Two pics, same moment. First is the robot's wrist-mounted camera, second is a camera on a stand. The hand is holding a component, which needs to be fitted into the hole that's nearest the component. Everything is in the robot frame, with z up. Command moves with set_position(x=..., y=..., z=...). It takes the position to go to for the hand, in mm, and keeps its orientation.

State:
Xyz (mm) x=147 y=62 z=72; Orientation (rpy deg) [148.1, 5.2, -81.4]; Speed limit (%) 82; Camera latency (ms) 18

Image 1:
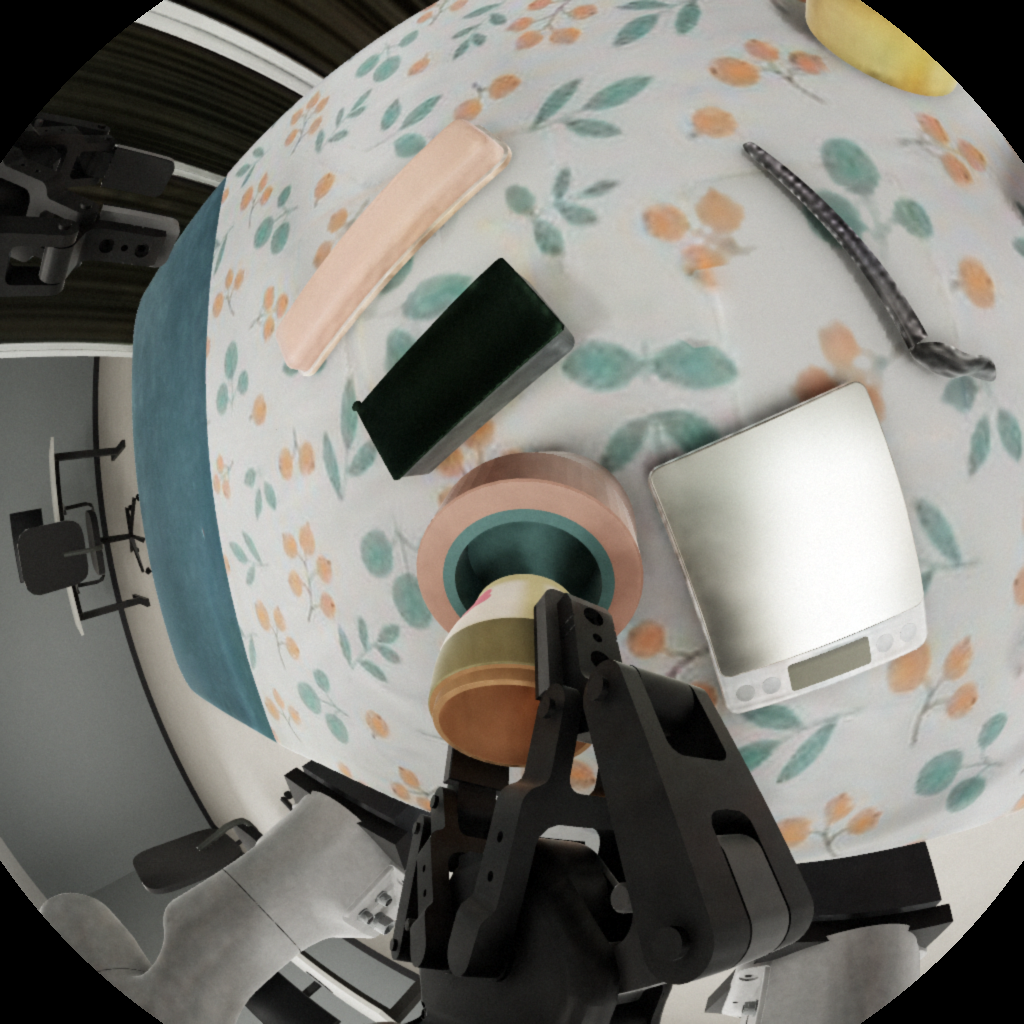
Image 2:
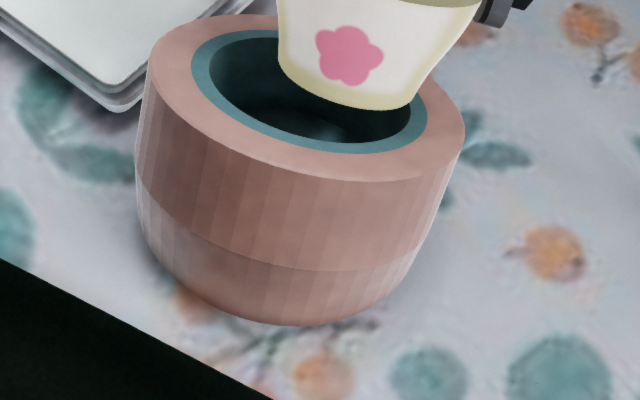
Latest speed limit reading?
82%

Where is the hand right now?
x=147 y=62 z=72

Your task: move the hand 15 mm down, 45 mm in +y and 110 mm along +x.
set_position(x=257, y=107, z=57)
